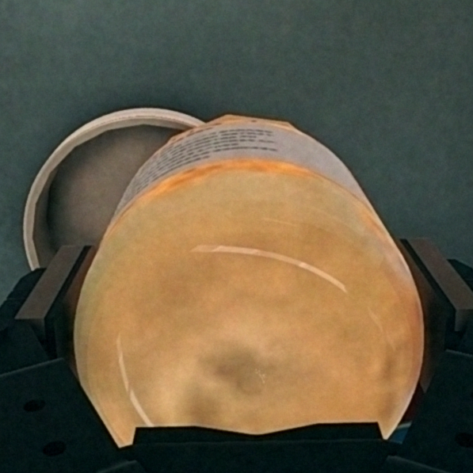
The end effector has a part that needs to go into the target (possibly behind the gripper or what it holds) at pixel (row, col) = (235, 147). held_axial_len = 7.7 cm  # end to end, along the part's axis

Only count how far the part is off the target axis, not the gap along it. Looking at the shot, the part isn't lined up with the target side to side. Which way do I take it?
Left

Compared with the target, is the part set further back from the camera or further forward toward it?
Further forward

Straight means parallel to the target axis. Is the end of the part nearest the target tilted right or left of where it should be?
right

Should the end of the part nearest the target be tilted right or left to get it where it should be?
left
